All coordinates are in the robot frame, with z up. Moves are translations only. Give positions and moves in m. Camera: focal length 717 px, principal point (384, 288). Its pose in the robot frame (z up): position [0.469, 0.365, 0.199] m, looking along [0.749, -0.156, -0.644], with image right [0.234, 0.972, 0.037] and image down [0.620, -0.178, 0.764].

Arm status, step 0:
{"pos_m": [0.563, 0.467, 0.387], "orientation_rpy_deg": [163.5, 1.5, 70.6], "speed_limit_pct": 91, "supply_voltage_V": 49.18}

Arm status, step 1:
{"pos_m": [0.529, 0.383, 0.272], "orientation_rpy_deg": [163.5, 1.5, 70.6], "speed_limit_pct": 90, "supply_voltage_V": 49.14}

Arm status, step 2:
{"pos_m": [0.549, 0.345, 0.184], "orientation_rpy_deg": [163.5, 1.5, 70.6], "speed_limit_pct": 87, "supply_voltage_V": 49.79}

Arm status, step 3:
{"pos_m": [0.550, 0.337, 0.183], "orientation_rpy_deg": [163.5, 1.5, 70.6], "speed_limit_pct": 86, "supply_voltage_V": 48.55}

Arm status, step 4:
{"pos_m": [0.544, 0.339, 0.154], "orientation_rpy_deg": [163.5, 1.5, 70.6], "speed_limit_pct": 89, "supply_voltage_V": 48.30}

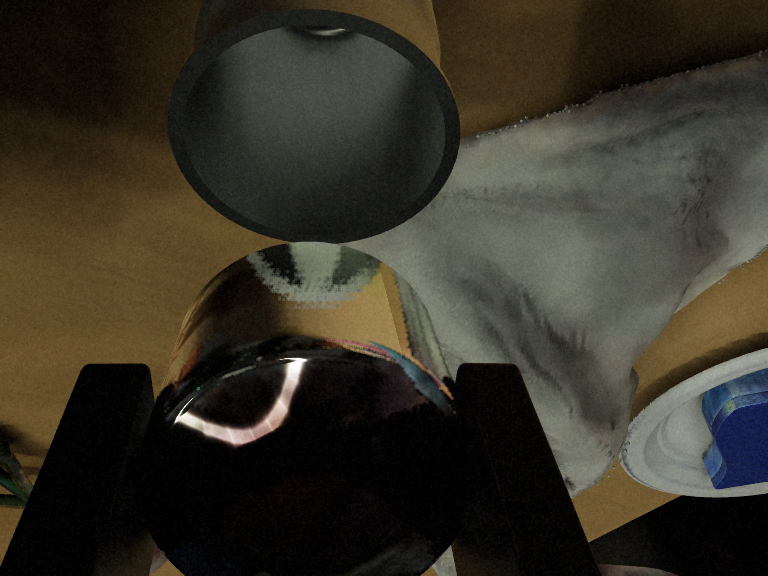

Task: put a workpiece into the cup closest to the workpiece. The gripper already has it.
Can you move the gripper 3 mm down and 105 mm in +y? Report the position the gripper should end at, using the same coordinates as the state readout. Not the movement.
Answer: [0.544, 0.444, 0.151]
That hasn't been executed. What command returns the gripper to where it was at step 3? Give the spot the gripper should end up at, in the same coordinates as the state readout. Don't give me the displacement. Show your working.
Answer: Now at [0.544, 0.339, 0.154]
Move by [0.006, -0.002, 0.029]
x: 0.544 + 0.006 = 0.550
y: 0.339 - 0.002 = 0.337
z: 0.154 + 0.029 = 0.183
Answer: [0.550, 0.337, 0.183]
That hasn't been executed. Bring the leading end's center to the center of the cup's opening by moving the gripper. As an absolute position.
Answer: [0.548, 0.337, 0.099]
